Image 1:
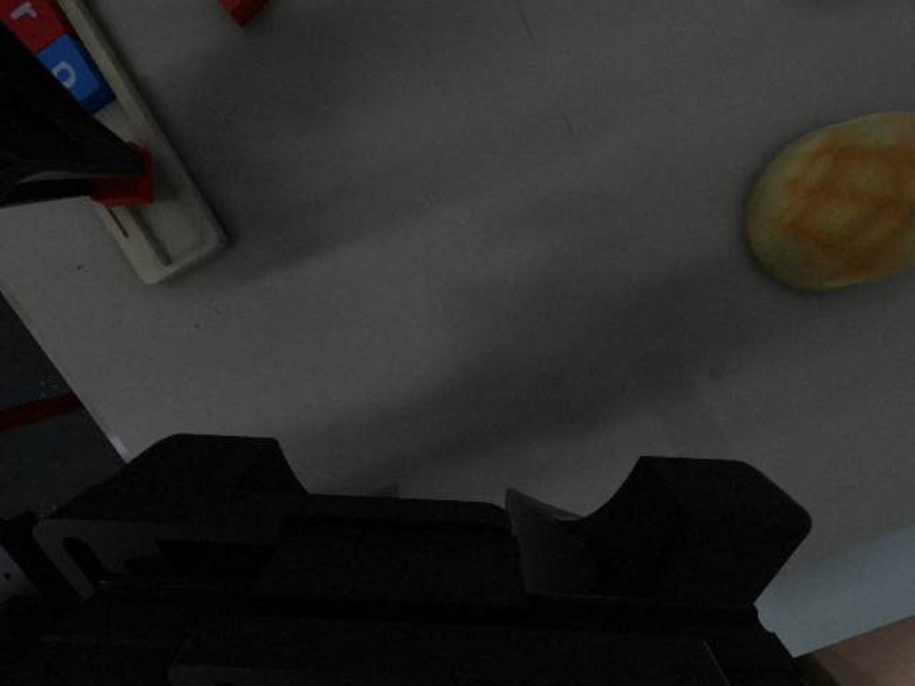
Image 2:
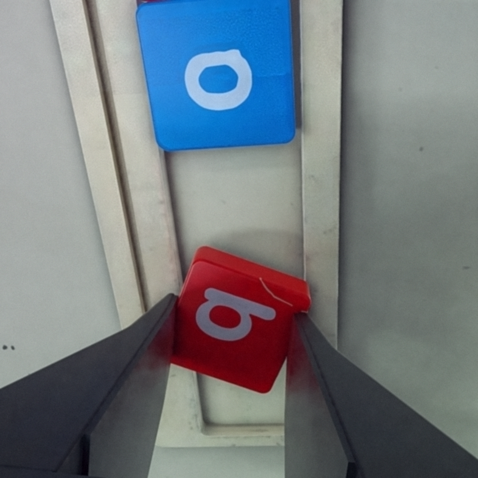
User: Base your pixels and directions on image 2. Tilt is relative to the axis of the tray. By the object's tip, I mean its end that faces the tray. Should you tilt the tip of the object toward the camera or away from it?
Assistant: toward
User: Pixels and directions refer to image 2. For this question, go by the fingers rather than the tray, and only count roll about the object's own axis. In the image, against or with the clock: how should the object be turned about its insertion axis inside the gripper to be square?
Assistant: against the clock
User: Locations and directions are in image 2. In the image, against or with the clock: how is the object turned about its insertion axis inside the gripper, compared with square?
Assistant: with the clock
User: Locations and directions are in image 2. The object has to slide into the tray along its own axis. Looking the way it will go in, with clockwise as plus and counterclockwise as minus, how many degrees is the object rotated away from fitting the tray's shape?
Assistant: +24°
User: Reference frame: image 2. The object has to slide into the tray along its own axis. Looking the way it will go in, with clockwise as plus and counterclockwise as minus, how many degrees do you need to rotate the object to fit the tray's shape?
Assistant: -24°
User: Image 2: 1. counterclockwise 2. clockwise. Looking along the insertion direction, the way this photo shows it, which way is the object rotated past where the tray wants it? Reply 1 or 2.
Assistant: 2
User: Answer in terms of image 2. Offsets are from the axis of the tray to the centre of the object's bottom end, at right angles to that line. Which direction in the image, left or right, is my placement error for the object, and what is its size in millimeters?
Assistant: Left, 2.1 mm
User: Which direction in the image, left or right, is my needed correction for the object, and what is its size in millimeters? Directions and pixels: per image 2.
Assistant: Right, 2.1 mm
